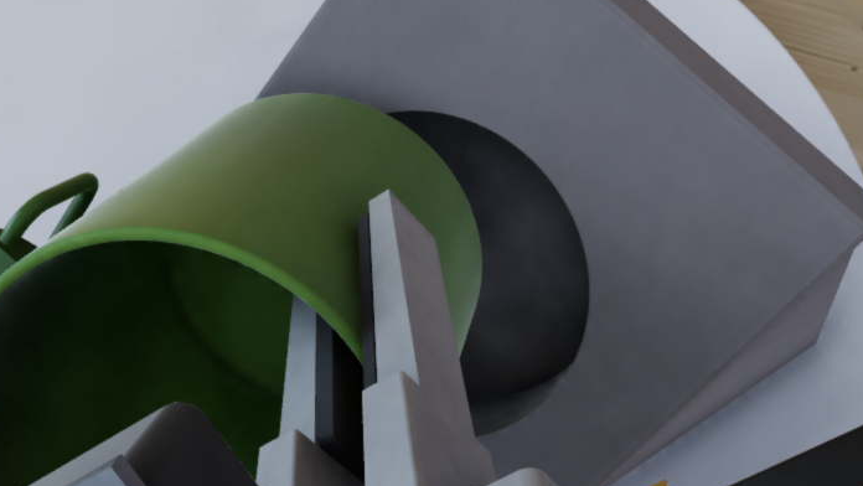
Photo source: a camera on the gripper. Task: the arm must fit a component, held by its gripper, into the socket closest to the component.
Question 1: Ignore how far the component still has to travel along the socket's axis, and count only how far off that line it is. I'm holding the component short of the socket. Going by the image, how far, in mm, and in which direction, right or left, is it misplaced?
22.2 mm, left

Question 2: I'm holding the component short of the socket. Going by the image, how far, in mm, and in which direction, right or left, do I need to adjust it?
22.2 mm, right
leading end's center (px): (316, 255)
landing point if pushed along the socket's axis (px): (334, 246)
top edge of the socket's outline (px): (422, 110)
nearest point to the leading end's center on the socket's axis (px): (406, 291)

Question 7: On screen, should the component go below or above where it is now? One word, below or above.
below

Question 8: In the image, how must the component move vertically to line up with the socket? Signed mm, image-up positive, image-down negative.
-6.0 mm

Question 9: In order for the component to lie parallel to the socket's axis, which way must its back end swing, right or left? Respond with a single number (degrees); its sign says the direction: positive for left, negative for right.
11
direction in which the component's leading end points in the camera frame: [0.19, -0.34, 0.92]
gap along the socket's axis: 9.3 mm

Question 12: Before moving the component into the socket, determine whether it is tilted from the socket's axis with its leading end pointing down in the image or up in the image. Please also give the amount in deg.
up, 6°
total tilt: 13°
